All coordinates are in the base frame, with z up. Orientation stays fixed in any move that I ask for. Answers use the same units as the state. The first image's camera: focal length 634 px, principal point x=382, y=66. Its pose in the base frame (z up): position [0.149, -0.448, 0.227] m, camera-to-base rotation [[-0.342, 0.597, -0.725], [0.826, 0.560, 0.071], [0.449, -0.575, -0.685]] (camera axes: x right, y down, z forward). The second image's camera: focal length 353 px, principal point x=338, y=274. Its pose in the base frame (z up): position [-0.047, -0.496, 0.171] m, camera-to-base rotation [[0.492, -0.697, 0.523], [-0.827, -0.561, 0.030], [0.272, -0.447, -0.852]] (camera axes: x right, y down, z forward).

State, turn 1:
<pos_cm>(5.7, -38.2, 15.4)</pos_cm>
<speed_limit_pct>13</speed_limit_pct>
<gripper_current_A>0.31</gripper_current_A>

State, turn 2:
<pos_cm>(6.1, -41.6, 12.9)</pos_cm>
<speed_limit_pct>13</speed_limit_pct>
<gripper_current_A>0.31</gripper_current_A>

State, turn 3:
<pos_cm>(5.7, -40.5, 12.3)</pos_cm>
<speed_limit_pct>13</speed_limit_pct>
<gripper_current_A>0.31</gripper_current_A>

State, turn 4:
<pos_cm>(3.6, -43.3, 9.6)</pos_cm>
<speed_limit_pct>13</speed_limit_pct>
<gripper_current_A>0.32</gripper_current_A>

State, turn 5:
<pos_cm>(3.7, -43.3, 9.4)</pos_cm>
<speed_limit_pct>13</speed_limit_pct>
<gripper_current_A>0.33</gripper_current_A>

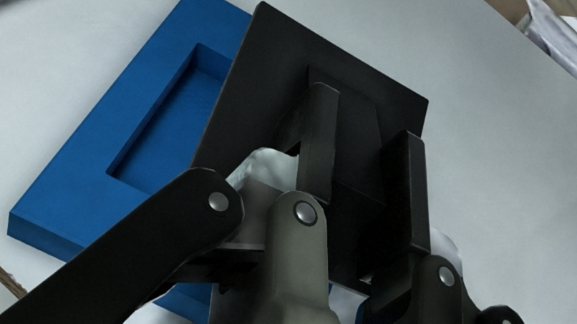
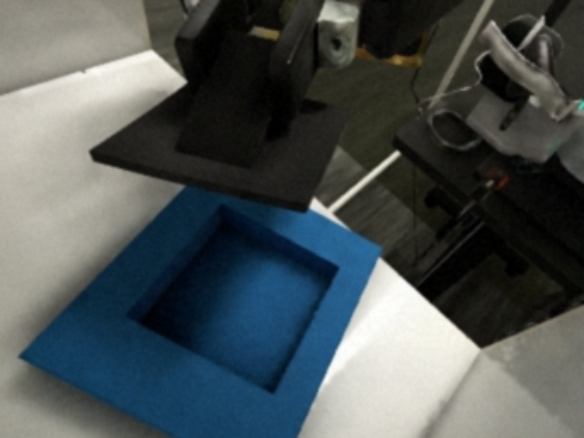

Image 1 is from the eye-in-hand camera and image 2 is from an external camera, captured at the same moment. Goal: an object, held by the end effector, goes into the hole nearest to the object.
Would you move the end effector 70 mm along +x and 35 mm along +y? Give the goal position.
(10.7, -39.8, 9.4)
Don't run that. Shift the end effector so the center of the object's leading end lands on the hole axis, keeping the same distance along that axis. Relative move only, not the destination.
(-2.5, -2.3, 0.0)
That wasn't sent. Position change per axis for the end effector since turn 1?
(-2.0, -5.1, -6.0)
